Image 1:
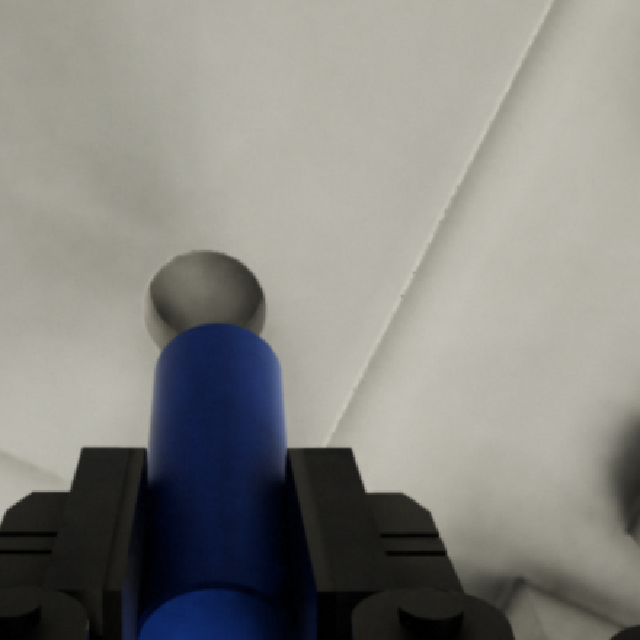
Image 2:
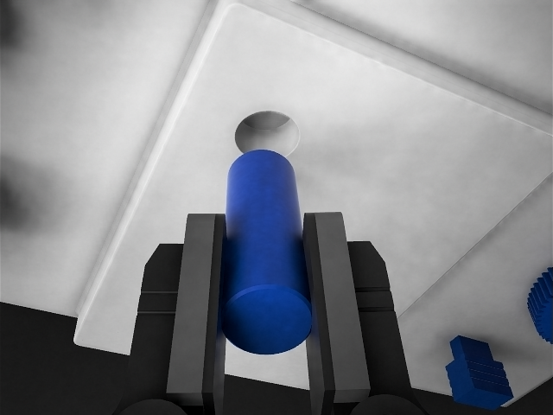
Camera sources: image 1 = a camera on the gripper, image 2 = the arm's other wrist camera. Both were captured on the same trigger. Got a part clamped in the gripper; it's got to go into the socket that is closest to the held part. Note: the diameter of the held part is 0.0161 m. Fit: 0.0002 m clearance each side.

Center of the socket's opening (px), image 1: [204, 309]
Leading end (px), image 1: [218, 377]
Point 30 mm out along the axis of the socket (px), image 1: [198, 377]
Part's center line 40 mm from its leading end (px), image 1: [216, 588]
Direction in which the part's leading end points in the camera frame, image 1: [0.03, -0.41, 0.91]
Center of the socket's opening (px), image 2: [267, 137]
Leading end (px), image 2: [261, 178]
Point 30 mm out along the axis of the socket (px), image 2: [272, 221]
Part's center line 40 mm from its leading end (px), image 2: [266, 287]
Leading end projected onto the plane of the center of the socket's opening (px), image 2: [258, 127]
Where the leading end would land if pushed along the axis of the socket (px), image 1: [220, 333]

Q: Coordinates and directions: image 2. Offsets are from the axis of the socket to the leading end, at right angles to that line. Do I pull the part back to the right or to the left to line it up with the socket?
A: right

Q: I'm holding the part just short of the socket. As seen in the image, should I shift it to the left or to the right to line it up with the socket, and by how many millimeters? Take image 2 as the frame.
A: To the right, 2.0 mm

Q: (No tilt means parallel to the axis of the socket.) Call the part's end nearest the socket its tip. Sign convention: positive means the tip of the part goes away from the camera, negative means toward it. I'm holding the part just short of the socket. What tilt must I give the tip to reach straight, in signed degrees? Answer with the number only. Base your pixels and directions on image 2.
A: -14

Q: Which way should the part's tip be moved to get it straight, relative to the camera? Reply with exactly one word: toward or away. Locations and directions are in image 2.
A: toward

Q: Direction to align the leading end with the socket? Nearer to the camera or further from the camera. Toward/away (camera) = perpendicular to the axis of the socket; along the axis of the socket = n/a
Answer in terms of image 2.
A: Further

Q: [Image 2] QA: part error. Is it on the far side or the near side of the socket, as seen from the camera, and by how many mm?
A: Near side, 3.5 mm

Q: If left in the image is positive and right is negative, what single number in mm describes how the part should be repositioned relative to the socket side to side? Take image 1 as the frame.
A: +2.4 mm

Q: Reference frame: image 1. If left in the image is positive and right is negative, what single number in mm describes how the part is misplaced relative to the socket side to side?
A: -2.4 mm

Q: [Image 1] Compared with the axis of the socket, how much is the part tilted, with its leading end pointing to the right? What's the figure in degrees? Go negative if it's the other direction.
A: -1

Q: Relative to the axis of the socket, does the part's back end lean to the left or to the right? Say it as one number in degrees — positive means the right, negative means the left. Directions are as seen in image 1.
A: 1
